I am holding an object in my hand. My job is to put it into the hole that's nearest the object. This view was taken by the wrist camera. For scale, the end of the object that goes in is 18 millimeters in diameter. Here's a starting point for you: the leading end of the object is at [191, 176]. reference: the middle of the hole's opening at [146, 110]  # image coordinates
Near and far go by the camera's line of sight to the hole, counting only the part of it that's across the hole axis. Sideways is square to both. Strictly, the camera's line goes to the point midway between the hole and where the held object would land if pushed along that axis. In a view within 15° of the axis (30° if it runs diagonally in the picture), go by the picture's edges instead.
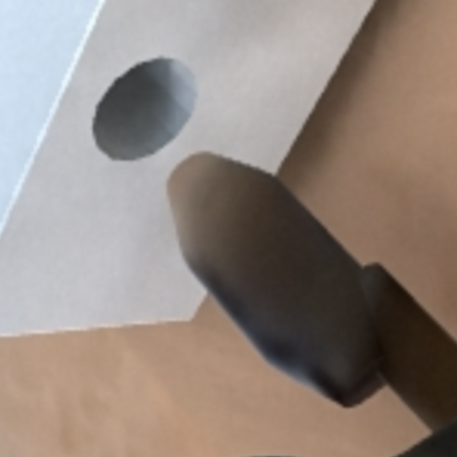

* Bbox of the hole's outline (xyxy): [92, 57, 197, 160]
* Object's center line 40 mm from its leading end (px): [370, 369]
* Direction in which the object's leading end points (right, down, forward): [-0.63, -0.66, 0.42]
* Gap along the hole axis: 17.4 mm
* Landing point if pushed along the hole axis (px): [127, 109]
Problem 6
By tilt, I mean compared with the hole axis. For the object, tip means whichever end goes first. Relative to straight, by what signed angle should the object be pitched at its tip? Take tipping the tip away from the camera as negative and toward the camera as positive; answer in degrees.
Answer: -2°
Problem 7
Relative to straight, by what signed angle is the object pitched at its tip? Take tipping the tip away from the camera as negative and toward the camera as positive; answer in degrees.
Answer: +2°
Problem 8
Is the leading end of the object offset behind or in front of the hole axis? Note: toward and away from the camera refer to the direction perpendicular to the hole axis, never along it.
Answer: In front
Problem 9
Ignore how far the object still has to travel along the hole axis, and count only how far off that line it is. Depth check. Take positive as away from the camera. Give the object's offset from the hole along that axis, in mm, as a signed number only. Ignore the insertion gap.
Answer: -3.1
